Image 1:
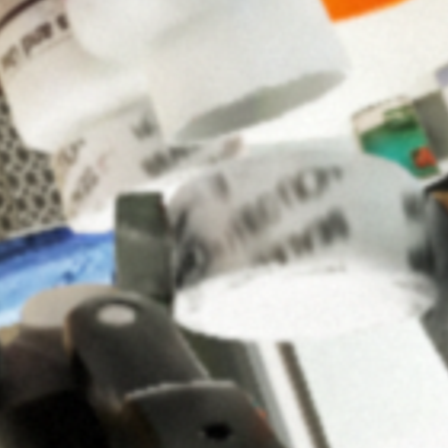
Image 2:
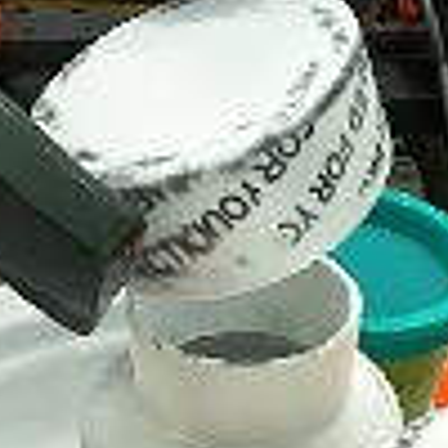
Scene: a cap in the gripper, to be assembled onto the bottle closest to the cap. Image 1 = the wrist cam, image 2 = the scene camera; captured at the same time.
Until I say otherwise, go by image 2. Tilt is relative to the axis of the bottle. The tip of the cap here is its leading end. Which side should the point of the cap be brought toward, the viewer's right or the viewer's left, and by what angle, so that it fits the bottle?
The viewer's left, 20.8°
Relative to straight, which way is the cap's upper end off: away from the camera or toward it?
Its upper end is off toward the camera.
